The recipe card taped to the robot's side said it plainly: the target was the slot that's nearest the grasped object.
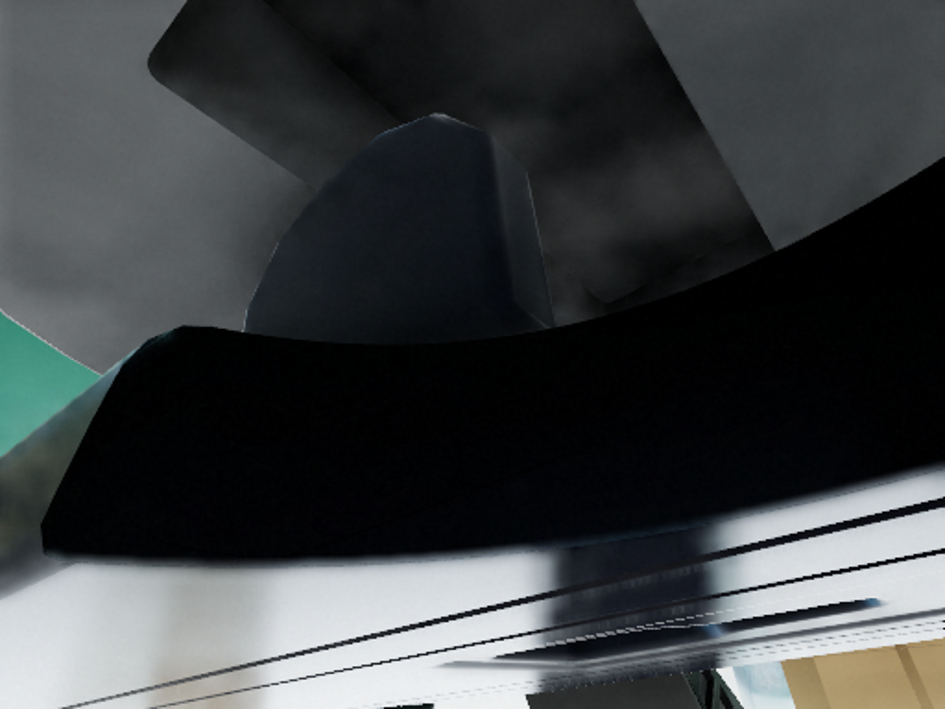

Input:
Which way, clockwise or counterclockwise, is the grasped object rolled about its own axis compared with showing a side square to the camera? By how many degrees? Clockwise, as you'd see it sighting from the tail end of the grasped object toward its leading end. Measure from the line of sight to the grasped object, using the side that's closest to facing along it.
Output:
23 deg counterclockwise
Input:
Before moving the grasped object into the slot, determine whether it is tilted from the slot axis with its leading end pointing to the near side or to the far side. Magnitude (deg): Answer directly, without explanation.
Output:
1 deg to the far side
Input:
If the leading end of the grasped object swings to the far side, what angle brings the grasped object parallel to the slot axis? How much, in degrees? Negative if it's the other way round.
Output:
-1
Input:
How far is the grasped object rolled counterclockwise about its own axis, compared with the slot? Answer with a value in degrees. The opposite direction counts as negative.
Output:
-1
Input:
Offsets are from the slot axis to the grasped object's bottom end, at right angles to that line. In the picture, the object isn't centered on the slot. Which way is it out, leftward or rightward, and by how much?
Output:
Leftward, 2.7 mm
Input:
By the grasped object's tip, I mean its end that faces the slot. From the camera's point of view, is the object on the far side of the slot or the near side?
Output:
The far side
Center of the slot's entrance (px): (588, 242)
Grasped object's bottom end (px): (582, 339)
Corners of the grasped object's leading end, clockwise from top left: (304, 190), (399, 107), (726, 416), (661, 439)
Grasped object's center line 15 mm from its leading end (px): (613, 473)
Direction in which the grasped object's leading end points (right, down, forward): [-0.08, -0.83, 0.55]
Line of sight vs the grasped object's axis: 57 deg
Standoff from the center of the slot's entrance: 2.5 mm
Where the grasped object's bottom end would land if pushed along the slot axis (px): (578, 320)
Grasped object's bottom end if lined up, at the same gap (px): (594, 263)
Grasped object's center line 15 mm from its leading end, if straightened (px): (612, 475)
